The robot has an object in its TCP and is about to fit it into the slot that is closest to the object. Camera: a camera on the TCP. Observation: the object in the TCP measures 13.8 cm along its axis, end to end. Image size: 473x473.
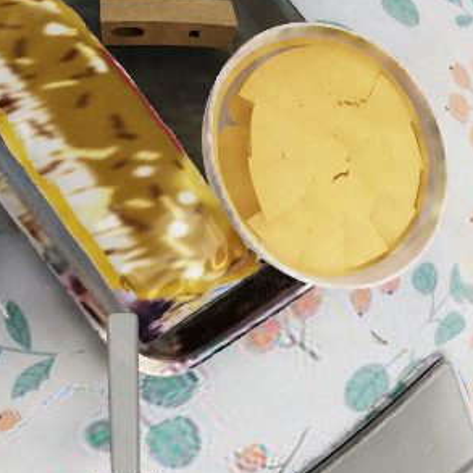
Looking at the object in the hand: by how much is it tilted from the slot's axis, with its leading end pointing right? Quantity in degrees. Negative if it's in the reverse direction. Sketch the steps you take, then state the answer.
Leading end at [121, 311]
50 mm back along its center line: [124, 446]
If it were straight, that would be at [127, 444]
The difference has a component of 2.1 px left
At about 2.68 px/mm, that's 2.1 / 2.68 = 0.8 mm
Its rear end leans asin(0.8 / 50) = 1° that way, so its leading end points right
So: 1
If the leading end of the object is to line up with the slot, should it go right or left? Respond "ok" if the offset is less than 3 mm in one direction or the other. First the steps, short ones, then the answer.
Leading end at [121, 311], slot at [128, 32]
Gap along the axis ≈ 131.4 mm
Pushed straight in, it lands at [110, 41]
Its miss has a component of 18.1 px left
Scale that way ≈ 2.19 px/mm
Offset = 18.1 / 2.19 = 8.3 mm
So: right
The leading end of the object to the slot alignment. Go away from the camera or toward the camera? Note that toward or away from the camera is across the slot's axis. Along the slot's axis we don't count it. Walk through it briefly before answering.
Leading end at [121, 311], slot at [128, 32]
Gap along the axis ≈ 131.4 mm
Pushed straight in, it lands at [110, 41]
Its miss has a component of 8.8 px away from the camera
Scale that way ≈ 1.36 px/mm
Offset = 8.8 / 1.36 = 6.5 mm
So: toward
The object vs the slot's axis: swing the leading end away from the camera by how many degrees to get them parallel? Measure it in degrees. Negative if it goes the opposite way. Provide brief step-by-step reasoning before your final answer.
If it were straight, the object would be seen about 83° from end-on
It's seen about 77° from end-on
Its rear end leans 83 - 77 = 6° toward the camera, so its leading end points away from the camera
So: -6
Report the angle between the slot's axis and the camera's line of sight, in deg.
45°
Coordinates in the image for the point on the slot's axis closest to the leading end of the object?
[144, 308]
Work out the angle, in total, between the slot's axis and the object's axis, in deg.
6°
